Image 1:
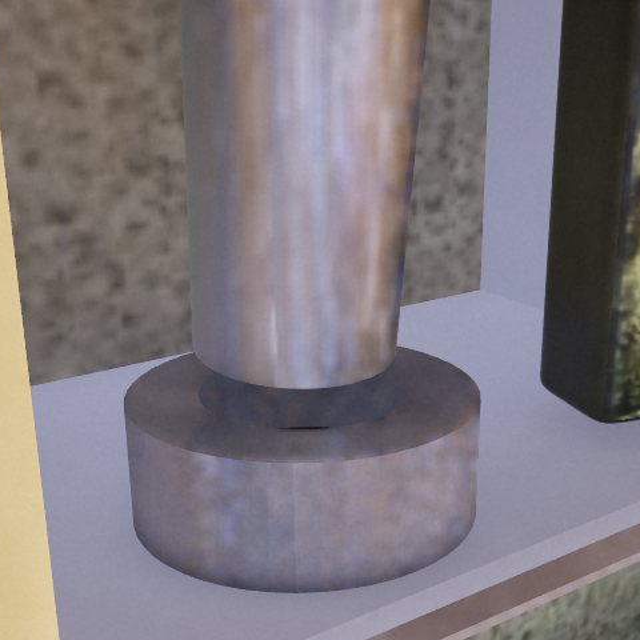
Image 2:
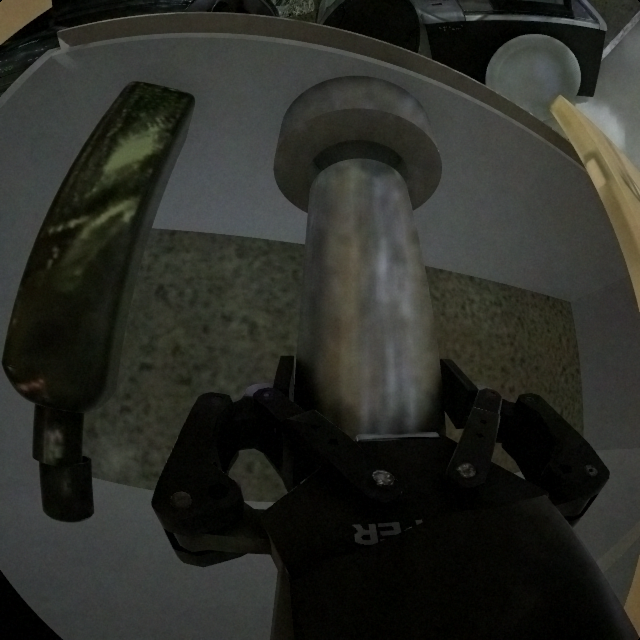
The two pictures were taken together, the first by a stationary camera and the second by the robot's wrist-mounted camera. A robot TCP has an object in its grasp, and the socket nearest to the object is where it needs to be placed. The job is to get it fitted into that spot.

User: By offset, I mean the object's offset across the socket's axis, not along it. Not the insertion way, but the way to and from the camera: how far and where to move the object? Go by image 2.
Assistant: 3.7 mm closer to the camera

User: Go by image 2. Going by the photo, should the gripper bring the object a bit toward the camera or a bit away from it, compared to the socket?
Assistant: A bit toward the camera, 3.7 mm.

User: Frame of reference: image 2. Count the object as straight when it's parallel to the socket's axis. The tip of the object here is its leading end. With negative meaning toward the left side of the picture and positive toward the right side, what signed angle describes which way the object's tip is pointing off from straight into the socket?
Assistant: -1.9°

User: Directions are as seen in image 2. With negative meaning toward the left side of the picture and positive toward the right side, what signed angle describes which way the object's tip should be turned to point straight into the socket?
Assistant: +1.9°

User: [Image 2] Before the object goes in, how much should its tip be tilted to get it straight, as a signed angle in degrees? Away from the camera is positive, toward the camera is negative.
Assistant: -4.7°

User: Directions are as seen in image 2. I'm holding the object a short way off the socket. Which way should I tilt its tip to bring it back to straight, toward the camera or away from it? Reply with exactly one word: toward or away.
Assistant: toward

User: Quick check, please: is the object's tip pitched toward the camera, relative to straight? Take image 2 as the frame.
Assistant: No
